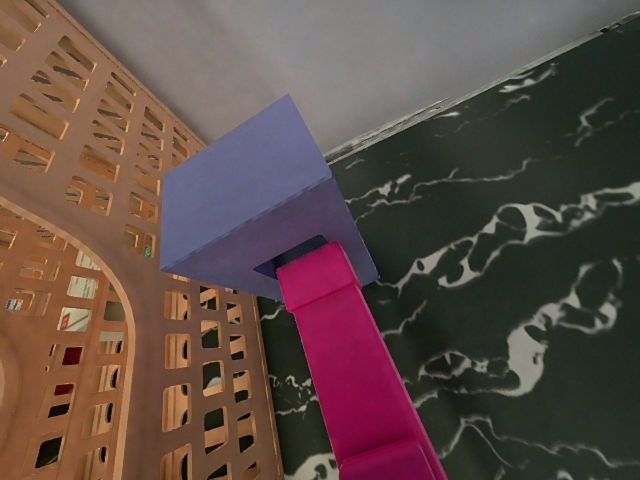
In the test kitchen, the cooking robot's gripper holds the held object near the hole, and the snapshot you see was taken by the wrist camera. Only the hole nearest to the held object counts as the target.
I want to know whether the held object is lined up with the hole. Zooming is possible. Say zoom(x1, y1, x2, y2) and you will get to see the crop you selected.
zoom(150, 110, 520, 480)
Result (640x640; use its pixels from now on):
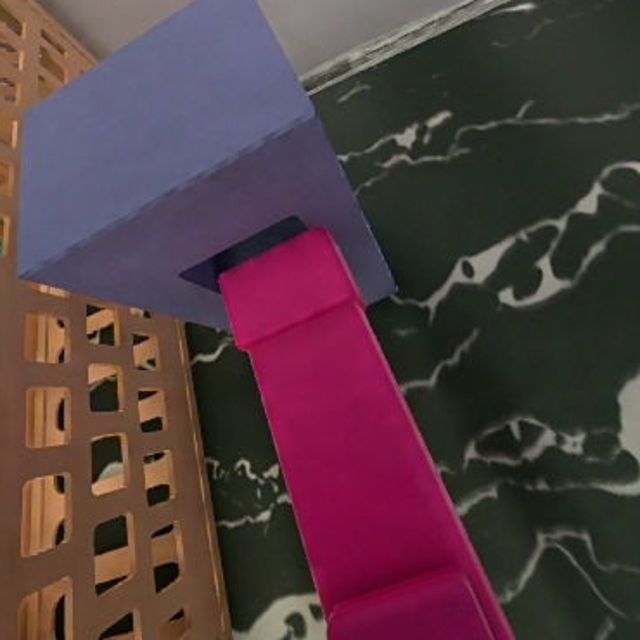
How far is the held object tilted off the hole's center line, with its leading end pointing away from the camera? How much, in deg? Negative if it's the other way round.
0
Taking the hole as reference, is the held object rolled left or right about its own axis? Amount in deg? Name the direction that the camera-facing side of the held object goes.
Right, 1°
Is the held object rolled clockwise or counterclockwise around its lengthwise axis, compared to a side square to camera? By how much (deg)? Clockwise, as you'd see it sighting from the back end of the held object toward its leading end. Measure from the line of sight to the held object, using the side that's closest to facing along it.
Counterclockwise, 13°
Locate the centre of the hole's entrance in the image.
(253, 259)
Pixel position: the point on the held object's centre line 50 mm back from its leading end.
(387, 549)
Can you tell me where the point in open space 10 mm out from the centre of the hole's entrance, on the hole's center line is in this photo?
(267, 301)
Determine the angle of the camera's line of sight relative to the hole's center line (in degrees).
64°
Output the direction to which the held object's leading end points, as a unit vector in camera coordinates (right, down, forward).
[-0.33, -0.81, 0.48]
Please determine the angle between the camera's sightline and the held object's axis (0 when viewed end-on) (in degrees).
66°
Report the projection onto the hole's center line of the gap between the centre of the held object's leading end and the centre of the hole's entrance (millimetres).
2 mm
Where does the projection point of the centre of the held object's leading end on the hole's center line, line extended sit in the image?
(256, 267)
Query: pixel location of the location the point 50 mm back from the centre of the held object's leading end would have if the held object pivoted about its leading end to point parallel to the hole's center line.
(386, 550)
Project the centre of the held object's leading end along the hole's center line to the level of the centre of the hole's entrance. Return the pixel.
(277, 251)
